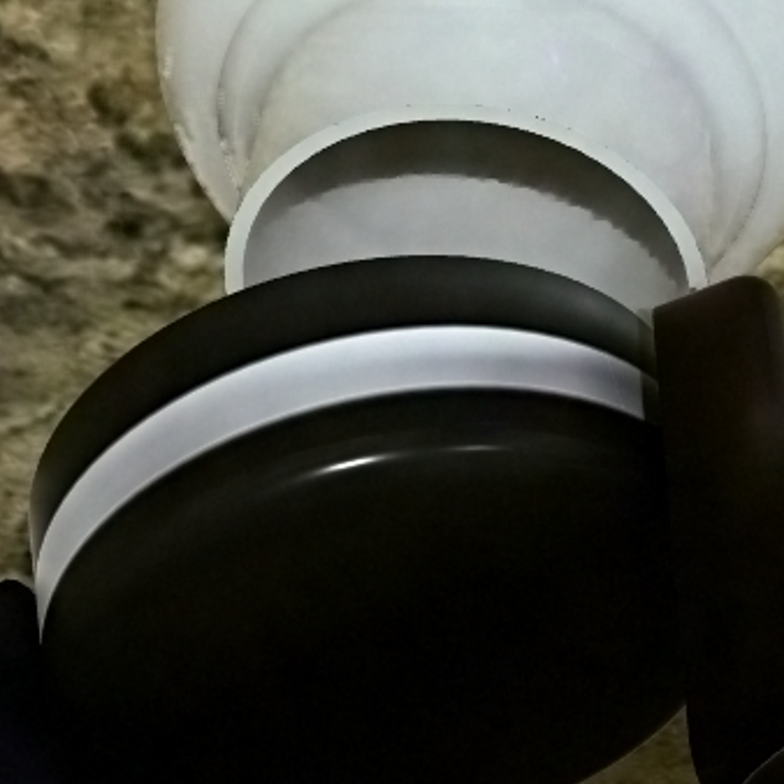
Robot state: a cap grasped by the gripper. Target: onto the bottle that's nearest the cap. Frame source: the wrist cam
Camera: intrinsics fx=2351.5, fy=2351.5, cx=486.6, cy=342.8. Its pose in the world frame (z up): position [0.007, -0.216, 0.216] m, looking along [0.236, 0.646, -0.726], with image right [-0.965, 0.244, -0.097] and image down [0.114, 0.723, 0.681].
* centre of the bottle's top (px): (465, 298)
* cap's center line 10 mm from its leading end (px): (396, 617)
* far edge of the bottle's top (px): (434, 464)
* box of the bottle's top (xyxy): [223, 105, 706, 466]
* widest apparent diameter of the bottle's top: 489 px
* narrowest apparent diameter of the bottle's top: 360 px
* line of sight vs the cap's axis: 53°
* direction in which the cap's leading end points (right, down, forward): [-0.20, -0.75, 0.64]
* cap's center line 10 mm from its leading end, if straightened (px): (343, 607)
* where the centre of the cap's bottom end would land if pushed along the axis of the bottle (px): (400, 301)
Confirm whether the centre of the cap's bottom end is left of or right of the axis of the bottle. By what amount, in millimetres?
4 mm left
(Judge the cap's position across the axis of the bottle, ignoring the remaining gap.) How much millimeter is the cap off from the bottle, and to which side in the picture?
4 mm to the left
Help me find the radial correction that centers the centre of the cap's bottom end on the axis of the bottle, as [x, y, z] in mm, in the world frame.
[-4.3, 0.5, 0.0]
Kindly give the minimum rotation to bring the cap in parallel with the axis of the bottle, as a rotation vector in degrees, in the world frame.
[10, 15, 0]
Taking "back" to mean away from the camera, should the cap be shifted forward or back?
forward
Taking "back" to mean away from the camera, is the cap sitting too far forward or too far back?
too far back
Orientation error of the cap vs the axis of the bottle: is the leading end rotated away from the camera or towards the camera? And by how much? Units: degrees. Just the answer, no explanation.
4° towards
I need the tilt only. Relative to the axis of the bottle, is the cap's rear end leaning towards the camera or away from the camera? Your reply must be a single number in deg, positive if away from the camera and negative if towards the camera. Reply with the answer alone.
4
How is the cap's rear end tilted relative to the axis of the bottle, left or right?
right
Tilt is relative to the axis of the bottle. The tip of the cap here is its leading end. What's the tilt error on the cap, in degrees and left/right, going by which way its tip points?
18° left
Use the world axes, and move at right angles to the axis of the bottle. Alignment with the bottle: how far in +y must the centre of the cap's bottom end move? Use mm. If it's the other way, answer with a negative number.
0
